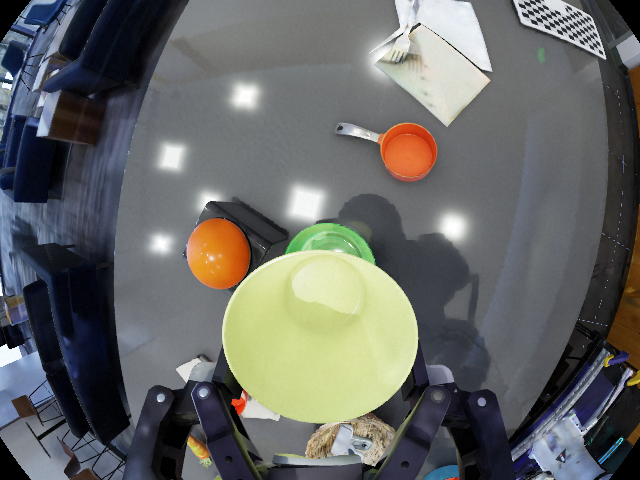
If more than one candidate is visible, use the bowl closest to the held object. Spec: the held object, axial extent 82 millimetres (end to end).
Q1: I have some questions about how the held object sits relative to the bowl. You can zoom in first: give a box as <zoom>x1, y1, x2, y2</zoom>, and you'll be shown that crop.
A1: <zoom>200, 130, 420, 350</zoom>
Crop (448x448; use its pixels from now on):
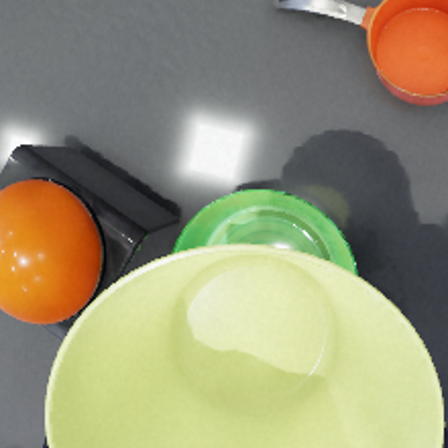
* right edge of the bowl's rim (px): [356, 288]
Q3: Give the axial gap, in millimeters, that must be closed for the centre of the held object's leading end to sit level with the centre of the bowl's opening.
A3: Unclear when looking along the axis: roughly 140 to 173 mm. A look from the side would help.
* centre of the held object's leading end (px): [253, 334]
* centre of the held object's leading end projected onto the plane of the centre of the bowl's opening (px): [288, 263]
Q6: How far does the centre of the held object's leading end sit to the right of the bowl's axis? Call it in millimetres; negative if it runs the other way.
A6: 17
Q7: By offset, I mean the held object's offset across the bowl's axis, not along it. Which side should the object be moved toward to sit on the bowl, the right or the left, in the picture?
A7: left
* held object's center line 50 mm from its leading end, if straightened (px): [223, 394]
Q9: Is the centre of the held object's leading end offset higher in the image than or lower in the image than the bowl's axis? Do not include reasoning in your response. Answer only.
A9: higher
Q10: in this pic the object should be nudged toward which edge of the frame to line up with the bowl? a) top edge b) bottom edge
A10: b
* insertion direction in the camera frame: [0.16, -0.09, 0.98]
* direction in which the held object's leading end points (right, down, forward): [0.04, -0.06, 1.00]
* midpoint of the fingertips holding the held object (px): [248, 379]
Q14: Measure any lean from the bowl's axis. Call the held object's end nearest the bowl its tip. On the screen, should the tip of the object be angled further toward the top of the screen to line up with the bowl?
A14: Yes
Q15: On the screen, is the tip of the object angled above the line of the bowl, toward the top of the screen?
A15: No
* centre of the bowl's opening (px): [261, 286]
